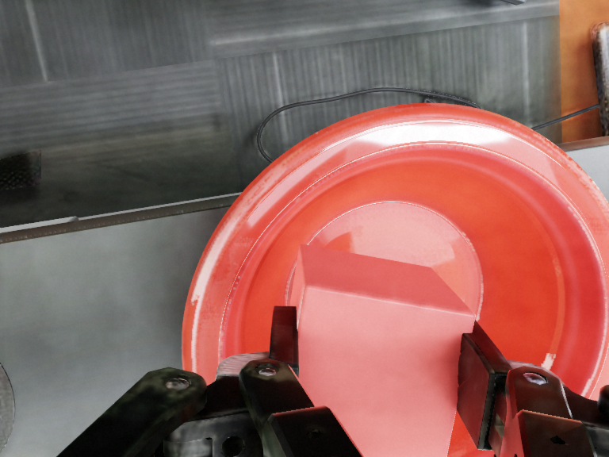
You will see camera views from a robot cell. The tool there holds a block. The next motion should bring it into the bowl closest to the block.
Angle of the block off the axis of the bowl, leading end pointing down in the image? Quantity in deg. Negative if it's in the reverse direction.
4
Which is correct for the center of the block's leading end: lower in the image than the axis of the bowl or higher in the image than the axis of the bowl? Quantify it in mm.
higher, 15.7 mm
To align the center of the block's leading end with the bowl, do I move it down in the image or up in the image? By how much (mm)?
down, 15.7 mm
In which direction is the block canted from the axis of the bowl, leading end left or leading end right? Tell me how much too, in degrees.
right, 6°
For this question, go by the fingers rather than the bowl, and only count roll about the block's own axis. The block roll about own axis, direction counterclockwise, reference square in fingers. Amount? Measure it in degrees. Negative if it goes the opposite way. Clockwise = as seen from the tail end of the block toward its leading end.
-8
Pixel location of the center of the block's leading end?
(354, 319)
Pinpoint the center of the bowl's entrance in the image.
(422, 346)
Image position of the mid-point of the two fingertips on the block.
(367, 337)
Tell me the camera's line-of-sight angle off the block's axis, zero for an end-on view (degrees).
20°
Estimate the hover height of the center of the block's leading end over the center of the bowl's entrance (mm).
7.1 mm
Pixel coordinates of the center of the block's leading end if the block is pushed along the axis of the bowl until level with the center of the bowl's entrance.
(350, 311)
